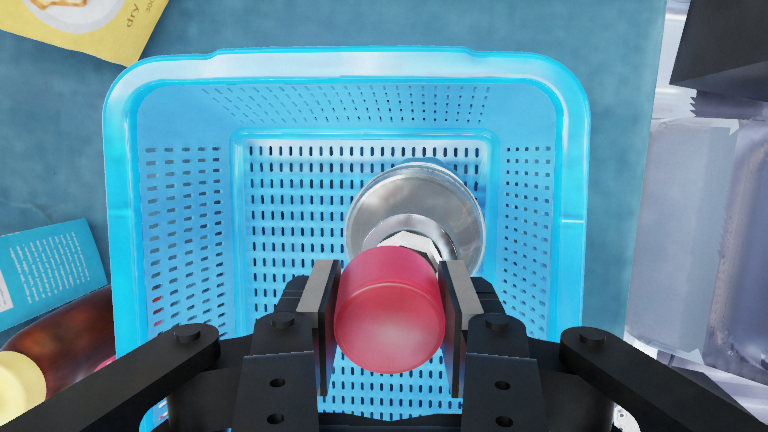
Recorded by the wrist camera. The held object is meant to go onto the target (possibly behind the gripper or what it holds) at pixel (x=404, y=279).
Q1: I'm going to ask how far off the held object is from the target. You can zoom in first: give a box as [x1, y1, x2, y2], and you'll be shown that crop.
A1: [250, 170, 450, 370]
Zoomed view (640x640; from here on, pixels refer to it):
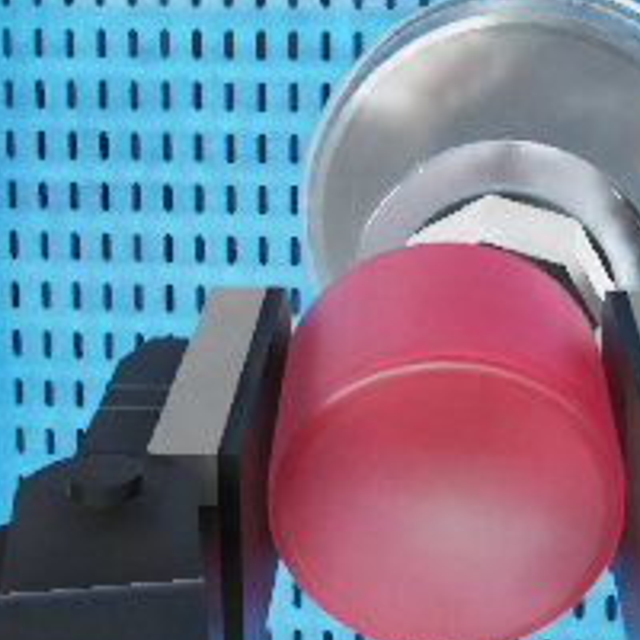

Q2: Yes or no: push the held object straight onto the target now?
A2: No. Tilt the held object's tail end 9° left and 12° toward the camera, pivoting on its leading end. Move the held object 4 mm right and 3 mm toward the camera. Then slide it straight on.
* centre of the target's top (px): (493, 351)
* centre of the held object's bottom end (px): (443, 386)
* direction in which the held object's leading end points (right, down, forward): [-0.01, -0.37, 0.93]
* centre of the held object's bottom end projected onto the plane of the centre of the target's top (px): (446, 374)
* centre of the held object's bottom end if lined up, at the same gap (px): (490, 363)
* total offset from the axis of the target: 5 mm
